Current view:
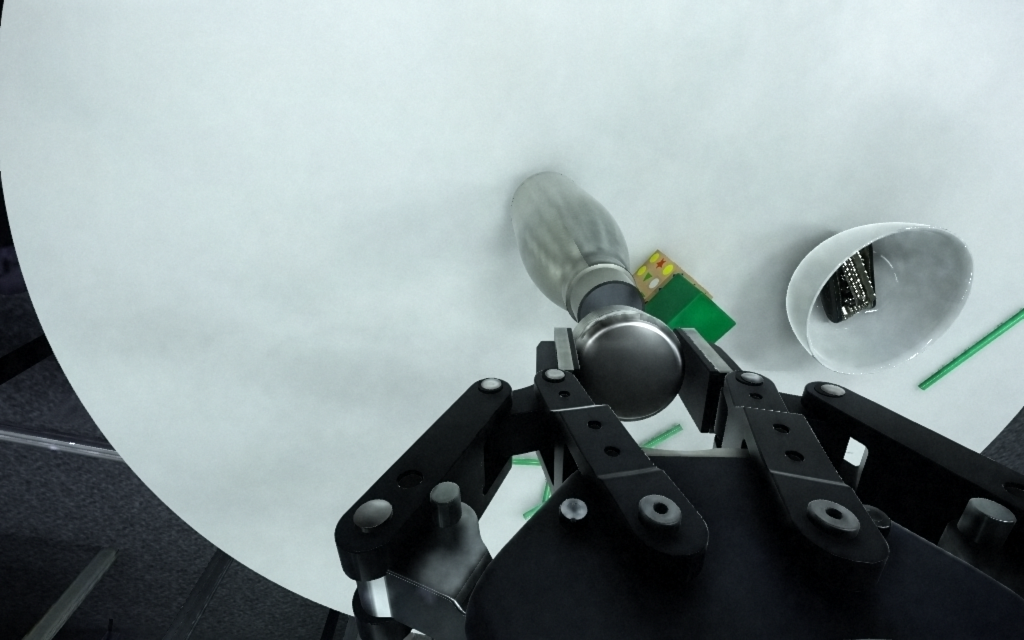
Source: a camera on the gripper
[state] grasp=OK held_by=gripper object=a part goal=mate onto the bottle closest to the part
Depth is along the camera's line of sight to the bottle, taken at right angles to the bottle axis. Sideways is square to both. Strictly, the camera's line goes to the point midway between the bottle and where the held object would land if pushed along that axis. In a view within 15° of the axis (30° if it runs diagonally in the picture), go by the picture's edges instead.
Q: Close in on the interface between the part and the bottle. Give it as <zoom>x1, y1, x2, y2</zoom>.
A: <zoom>470, 220, 690, 440</zoom>
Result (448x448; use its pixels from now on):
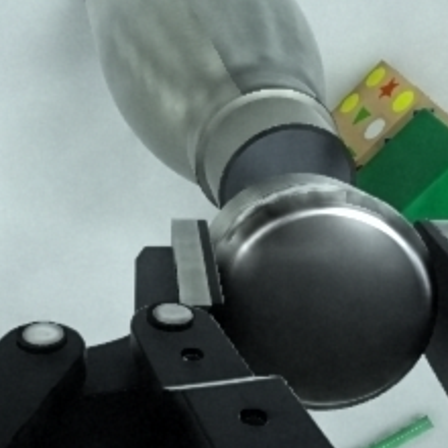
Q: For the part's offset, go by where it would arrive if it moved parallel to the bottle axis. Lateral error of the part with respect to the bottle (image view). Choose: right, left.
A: Left
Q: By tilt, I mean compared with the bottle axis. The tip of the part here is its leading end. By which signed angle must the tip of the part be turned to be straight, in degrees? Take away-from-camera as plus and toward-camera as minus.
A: -19°
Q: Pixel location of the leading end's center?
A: [296, 271]
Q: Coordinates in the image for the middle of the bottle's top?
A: [287, 188]
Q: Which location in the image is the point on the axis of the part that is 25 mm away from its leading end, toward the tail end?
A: [324, 303]
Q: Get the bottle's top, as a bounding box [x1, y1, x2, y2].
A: [218, 123, 356, 249]
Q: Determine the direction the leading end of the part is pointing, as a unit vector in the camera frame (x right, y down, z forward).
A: [0.05, -0.14, 0.99]
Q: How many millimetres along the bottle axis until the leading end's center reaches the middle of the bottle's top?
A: 31.5 mm
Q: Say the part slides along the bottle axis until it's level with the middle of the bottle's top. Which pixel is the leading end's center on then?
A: [257, 201]
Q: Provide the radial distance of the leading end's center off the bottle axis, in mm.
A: 7.4 mm
